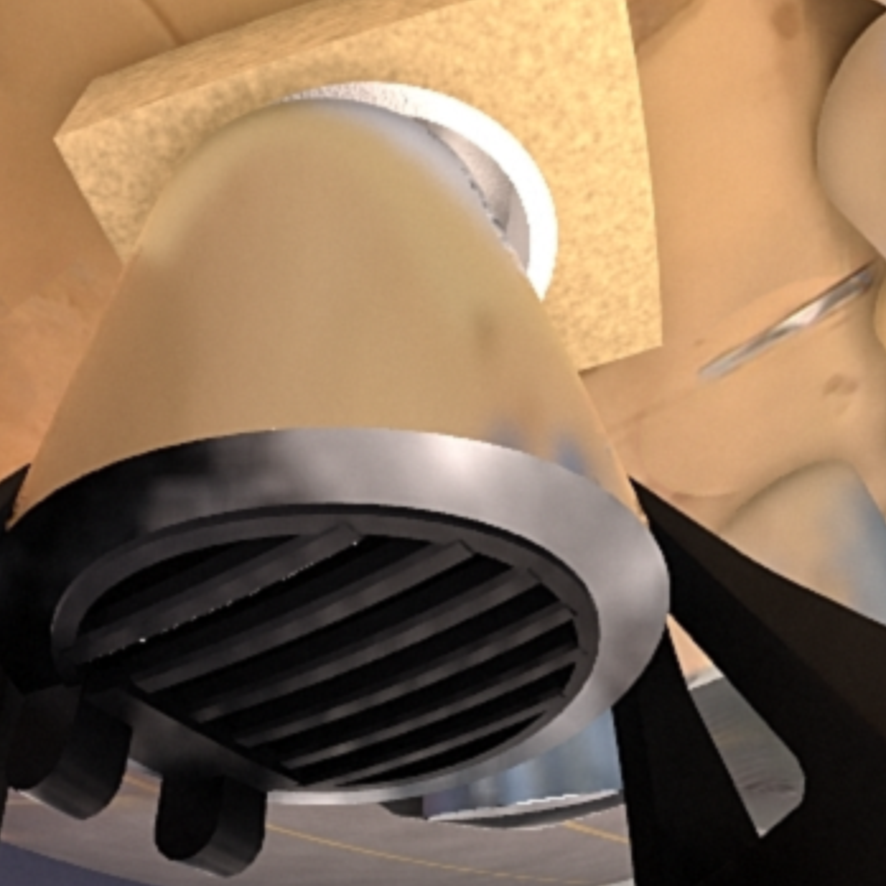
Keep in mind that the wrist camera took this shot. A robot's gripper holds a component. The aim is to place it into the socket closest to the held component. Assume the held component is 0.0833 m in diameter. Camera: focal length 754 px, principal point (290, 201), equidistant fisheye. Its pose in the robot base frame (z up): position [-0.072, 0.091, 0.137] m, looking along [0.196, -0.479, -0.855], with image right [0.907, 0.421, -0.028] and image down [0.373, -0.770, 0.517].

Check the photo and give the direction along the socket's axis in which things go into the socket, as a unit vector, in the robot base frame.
[0.00, 0.00, -1.00]
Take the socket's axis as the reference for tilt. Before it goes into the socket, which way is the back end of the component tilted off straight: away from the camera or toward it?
The back end is tilted 8.6° toward the camera.
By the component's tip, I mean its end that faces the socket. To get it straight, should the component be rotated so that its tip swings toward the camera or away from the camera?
Toward the camera
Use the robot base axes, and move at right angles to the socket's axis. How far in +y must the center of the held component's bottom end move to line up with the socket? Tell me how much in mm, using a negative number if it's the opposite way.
0.1
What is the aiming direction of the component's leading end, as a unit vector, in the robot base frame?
[0.07, -0.14, -0.99]
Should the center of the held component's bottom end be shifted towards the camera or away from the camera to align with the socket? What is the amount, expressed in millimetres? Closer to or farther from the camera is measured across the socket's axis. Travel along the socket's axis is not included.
away, 5.5 mm
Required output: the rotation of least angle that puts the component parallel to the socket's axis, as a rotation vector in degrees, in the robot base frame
[8, 4, 0]
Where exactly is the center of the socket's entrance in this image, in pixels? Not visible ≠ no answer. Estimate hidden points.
(363, 268)
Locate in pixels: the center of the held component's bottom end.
(322, 269)
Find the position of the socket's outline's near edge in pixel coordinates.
(357, 111)
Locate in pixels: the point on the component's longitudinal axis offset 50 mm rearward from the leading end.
(323, 399)
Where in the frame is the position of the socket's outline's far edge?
(366, 388)
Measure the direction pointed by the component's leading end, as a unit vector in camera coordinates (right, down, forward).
[0.03, -0.38, 0.92]
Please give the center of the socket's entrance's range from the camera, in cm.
18.7 cm
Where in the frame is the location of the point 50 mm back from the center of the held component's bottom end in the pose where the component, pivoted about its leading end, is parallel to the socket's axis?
(323, 429)
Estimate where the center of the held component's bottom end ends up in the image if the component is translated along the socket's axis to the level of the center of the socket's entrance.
(321, 252)
